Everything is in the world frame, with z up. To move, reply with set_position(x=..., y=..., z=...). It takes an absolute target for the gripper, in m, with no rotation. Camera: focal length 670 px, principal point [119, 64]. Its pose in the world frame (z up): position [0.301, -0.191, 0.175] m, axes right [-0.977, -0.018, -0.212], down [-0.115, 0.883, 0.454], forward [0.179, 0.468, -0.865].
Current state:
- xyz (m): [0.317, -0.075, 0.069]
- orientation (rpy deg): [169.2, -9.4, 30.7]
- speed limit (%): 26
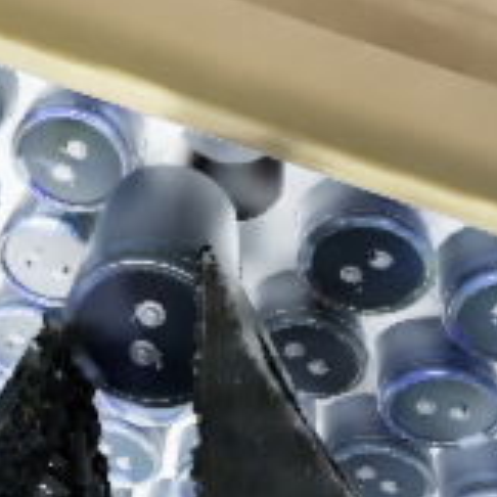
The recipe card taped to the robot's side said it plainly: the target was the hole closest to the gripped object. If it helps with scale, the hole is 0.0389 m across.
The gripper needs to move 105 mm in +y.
set_position(x=0.317, y=0.030, z=0.069)
